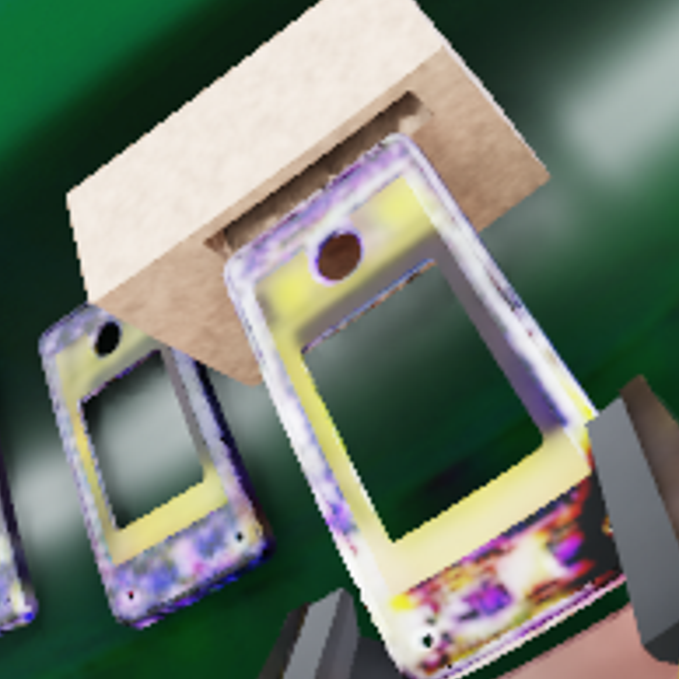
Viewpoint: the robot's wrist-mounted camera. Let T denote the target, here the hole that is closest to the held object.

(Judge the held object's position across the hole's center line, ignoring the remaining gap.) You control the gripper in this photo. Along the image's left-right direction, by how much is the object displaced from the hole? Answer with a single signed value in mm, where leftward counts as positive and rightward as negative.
+3 mm

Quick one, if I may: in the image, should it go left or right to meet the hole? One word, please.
right

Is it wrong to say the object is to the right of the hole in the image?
Yes

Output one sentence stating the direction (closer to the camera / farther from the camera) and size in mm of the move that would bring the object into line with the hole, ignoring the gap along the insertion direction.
Move it 3 mm closer to the camera.

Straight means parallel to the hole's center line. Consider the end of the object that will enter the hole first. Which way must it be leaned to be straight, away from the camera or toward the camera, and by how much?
Away from the camera, 2°

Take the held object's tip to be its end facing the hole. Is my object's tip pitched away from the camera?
No.

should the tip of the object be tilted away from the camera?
yes
